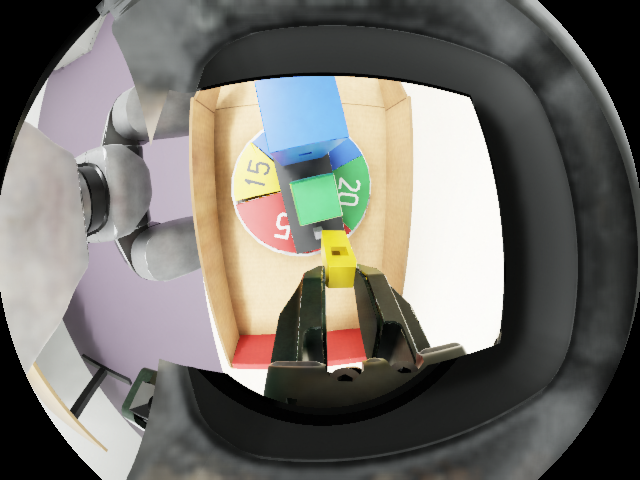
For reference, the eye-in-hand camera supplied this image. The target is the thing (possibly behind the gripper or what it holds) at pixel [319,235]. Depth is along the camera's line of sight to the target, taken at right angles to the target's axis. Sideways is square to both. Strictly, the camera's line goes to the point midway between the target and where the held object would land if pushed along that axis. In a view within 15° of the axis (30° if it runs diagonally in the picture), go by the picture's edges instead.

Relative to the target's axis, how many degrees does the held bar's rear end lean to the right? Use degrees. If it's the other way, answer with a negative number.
-7

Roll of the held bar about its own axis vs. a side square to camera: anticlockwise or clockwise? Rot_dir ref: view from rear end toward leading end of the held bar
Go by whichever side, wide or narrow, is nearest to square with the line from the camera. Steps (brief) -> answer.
Across its leading end, its midline runs from (321, 240) to (344, 240)
Square to the camera, that would run from (321, 243) to (343, 238)
So it's rolled about 16° clockwise
Answer: Clockwise

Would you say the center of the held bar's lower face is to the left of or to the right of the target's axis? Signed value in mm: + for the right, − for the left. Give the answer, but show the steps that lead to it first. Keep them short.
Leading end at (332, 240), target at (319, 235)
Gap along the axis ≈ 22.8 mm
Pushed straight on, it lands at (327, 232)
Its miss has a component of 8.1 px to the right
Scale that way ≈ 1.42 px/mm
Offset = 8.1 / 1.42 = 5.7 mm
Answer: 5.7

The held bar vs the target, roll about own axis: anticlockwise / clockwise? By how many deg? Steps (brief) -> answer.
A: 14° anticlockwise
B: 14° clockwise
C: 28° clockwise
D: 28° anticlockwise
Across its leading end, its midline runs from (321, 240) to (344, 240)
Matched to the target, that would run from (321, 243) to (343, 238)
So it's rolled about 14° clockwise
Answer: B

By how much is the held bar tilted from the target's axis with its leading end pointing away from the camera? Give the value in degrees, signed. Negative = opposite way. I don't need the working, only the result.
-8

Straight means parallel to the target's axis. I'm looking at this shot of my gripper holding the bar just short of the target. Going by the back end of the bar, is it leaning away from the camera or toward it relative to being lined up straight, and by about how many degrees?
Away from the camera, 8°

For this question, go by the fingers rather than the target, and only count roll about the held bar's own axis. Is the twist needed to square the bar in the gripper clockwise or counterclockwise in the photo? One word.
counterclockwise

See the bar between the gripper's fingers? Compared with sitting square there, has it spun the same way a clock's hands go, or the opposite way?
It has spun the same way as a clock's hands, by 5°.

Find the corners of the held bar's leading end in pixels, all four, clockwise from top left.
(321, 230), (344, 230), (343, 251), (320, 250)

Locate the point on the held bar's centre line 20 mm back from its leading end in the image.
(336, 257)

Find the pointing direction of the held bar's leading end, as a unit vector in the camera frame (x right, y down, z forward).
[-0.06, -0.43, 0.90]

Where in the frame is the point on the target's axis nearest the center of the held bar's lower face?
(324, 244)

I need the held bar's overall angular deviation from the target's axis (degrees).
10
